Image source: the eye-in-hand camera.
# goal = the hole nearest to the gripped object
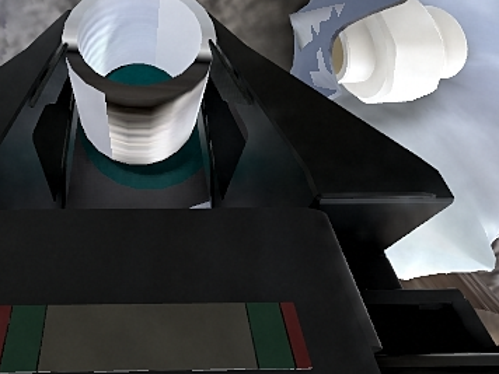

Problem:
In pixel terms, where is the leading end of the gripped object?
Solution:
(138, 103)
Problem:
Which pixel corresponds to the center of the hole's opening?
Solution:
(148, 111)
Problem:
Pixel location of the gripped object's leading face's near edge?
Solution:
(142, 164)
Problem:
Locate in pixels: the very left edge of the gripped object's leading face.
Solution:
(79, 106)
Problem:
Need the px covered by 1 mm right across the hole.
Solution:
2.6
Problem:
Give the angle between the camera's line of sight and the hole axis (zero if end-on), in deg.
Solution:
27 degrees
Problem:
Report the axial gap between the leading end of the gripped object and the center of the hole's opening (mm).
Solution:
6.6 mm
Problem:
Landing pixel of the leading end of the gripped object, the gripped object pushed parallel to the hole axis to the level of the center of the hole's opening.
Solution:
(139, 111)
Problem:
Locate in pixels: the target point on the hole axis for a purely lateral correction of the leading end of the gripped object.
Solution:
(147, 103)
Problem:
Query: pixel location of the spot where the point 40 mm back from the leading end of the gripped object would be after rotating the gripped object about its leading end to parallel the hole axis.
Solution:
(131, 35)
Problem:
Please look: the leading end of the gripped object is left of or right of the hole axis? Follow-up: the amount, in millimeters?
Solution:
Left, 3.6 mm
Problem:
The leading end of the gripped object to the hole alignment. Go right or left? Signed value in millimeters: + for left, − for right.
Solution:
-3.6
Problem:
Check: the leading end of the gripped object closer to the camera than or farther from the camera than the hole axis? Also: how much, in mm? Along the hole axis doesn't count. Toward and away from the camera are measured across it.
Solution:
Farther, 0.3 mm
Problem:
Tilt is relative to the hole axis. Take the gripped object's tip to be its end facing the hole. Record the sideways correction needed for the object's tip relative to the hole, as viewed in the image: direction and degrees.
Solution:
Right, 3°
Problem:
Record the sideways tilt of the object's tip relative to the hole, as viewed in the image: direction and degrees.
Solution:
Left, 3°
